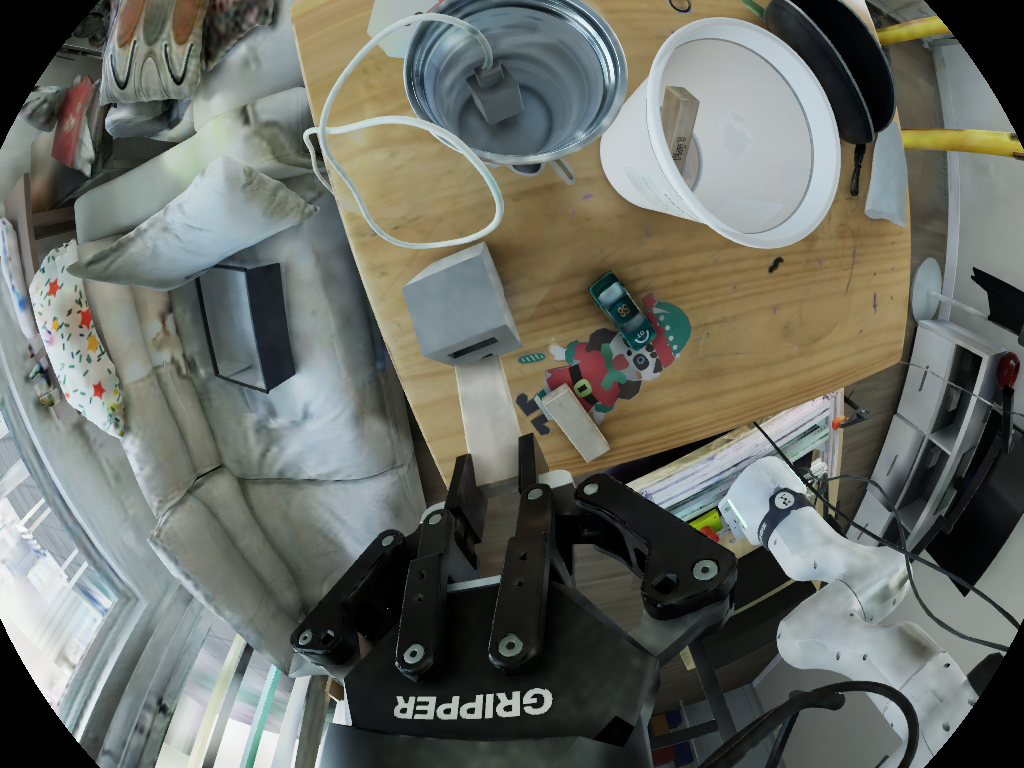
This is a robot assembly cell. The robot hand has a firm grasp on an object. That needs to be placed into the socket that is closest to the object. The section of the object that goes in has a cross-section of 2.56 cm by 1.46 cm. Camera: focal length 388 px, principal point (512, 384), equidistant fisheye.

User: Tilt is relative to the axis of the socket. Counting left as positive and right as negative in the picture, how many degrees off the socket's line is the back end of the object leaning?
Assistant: 5°

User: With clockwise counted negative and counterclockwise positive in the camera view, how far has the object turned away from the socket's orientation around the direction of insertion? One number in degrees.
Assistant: -10°

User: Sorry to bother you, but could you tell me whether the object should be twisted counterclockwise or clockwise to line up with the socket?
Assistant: Counterclockwise

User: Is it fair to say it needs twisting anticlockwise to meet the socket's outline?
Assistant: Yes

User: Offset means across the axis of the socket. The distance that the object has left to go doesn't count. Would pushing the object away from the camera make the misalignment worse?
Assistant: Yes

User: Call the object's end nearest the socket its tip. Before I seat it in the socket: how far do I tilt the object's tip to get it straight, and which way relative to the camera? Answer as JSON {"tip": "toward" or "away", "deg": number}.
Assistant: {"tip": "toward", "deg": 37}

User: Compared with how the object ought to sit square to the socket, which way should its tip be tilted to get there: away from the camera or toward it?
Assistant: Toward it

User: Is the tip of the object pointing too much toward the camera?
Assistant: No

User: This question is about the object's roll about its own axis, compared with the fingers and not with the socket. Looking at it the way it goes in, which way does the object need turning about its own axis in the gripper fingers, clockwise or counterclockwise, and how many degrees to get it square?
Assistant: 11° counterclockwise
